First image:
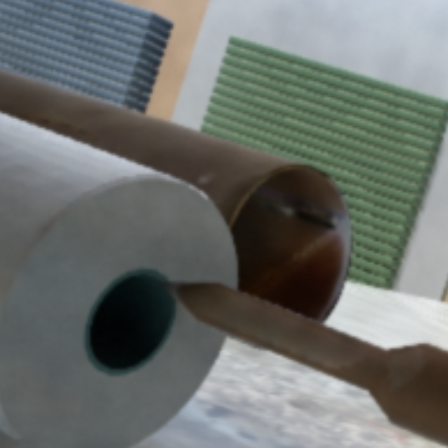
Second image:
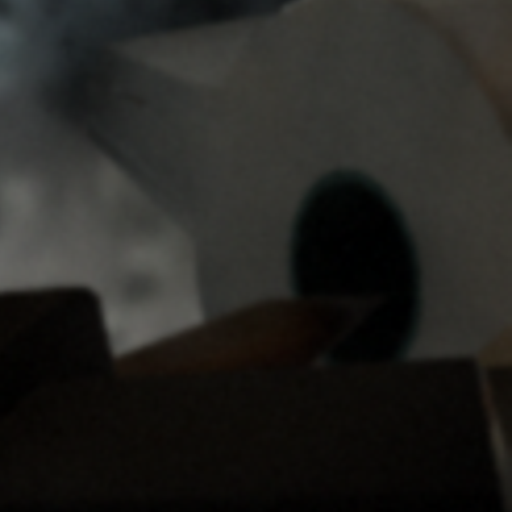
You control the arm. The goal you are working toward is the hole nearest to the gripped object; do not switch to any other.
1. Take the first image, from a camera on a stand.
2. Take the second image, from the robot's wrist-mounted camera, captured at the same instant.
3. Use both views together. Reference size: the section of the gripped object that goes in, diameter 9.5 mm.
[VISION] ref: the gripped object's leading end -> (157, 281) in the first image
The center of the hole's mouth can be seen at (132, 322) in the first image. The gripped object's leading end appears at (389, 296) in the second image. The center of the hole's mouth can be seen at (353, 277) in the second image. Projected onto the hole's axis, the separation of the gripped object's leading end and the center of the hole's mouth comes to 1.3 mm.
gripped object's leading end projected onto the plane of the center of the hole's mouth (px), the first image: (148, 278)
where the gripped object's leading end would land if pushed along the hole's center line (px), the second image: (410, 292)
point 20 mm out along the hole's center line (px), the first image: (269, 384)
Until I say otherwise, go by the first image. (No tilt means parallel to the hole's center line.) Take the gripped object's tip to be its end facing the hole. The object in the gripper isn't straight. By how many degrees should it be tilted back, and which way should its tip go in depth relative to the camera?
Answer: 10.4°, tip away from the camera
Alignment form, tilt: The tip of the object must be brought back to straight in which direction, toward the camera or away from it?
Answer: The tip must be brought back 10.4° away from the camera.
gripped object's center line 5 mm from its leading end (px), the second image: (310, 326)
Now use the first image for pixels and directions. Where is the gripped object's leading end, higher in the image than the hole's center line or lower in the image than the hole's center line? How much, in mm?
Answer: higher, 5.3 mm
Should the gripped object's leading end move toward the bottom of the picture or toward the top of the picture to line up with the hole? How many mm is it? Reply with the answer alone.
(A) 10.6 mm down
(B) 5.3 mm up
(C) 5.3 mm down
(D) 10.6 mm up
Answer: C
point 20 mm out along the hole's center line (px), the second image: (40, 337)
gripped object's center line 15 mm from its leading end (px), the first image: (272, 328)
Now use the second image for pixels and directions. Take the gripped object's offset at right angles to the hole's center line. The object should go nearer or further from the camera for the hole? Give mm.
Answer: Further, 5.2 mm.
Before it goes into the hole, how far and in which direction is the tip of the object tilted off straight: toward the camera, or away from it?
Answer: 3.5° toward the camera
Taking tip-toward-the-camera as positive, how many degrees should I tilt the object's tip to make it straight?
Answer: -3.5 degrees
